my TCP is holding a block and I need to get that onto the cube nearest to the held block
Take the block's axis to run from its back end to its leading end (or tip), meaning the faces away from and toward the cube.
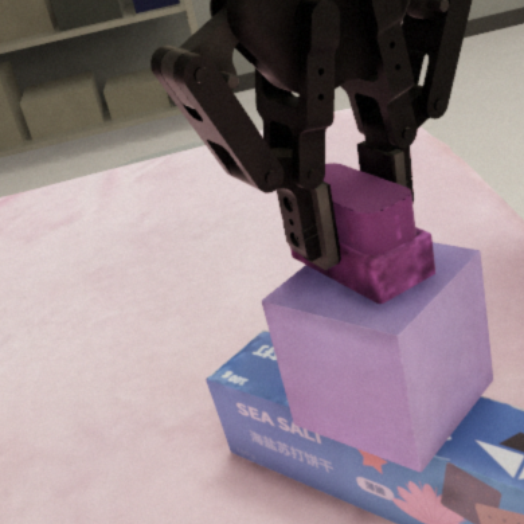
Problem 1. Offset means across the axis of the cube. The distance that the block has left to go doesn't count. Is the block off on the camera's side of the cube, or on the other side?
the other side
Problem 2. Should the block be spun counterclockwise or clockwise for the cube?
Counterclockwise
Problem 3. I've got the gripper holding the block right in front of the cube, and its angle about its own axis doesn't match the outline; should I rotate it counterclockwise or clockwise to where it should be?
Rotate it 17° counterclockwise.
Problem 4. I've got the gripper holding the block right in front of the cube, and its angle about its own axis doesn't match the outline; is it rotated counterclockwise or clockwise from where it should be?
It's rotated 17° clockwise from where it should be.
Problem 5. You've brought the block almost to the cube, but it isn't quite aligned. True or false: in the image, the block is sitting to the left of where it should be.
True
